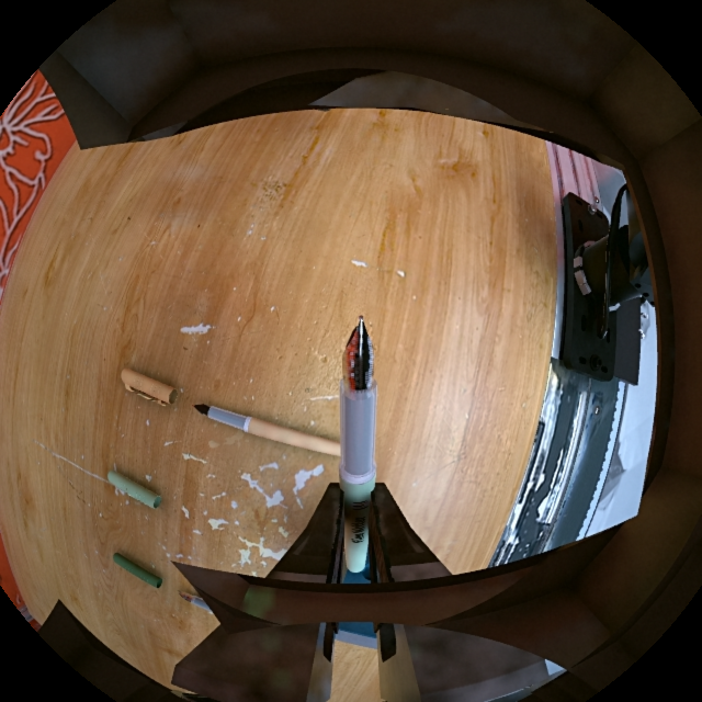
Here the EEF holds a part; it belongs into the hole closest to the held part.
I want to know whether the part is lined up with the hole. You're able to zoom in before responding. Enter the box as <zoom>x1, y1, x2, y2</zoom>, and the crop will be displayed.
<zoom>290, 510, 400, 620</zoom>
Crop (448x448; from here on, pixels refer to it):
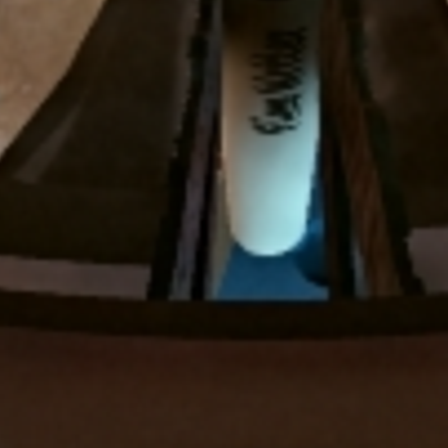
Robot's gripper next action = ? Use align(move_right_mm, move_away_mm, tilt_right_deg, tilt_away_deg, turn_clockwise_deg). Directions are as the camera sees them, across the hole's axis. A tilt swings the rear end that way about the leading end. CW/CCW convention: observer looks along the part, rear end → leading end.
align(9.1, 0.0, 3, 0, 0)
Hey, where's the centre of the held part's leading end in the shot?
(267, 225)
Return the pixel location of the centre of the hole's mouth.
(334, 252)
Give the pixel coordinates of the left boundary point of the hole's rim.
(293, 243)
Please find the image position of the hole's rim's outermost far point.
(343, 216)
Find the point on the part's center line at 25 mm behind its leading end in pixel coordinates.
(269, 144)
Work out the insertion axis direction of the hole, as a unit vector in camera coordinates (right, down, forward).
[-0.05, 0.89, 0.44]
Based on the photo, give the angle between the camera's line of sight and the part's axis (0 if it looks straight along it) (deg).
22
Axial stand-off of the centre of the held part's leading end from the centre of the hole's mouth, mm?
4.4 mm
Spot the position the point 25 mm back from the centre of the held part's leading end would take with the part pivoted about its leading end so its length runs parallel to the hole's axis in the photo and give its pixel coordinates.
(282, 147)
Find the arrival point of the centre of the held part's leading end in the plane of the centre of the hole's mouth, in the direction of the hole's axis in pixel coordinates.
(265, 237)
